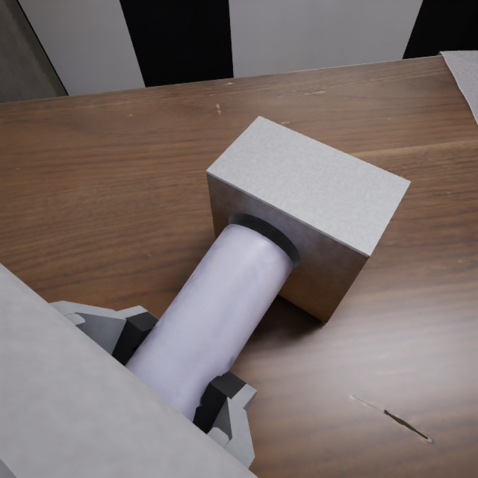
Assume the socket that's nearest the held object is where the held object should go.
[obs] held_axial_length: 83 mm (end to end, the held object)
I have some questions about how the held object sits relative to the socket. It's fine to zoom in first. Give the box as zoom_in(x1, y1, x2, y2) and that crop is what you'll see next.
zoom_in(110, 200, 370, 460)
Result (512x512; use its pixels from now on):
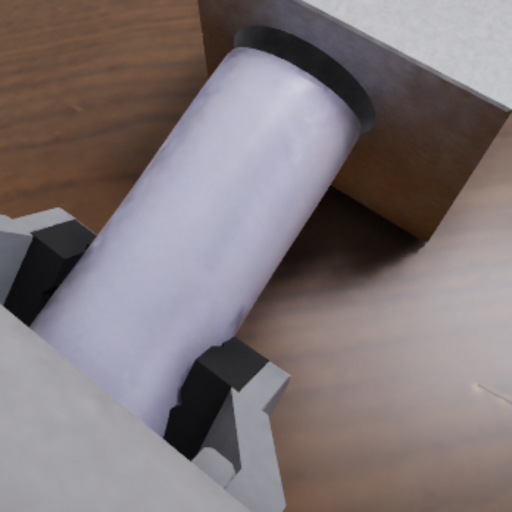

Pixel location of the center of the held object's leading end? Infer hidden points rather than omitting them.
(295,90)

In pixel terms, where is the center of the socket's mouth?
(301,81)

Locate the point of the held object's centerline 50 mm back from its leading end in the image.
(165,284)

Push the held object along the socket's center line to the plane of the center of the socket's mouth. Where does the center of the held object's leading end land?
(301,81)

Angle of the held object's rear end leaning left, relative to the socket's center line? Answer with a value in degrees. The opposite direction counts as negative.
-2.9

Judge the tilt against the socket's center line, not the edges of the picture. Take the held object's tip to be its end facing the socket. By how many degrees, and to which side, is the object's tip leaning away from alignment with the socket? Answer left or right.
2.9 degrees, left

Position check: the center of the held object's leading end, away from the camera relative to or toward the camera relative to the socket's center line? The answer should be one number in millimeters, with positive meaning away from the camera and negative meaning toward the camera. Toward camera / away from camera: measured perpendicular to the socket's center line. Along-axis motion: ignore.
0.1

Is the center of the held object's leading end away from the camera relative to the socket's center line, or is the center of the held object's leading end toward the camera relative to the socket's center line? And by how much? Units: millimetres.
away, 0.1 mm

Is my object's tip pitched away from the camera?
No.

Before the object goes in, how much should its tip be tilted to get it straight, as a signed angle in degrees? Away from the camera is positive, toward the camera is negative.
+8.0°

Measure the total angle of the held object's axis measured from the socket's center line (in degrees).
8.5°
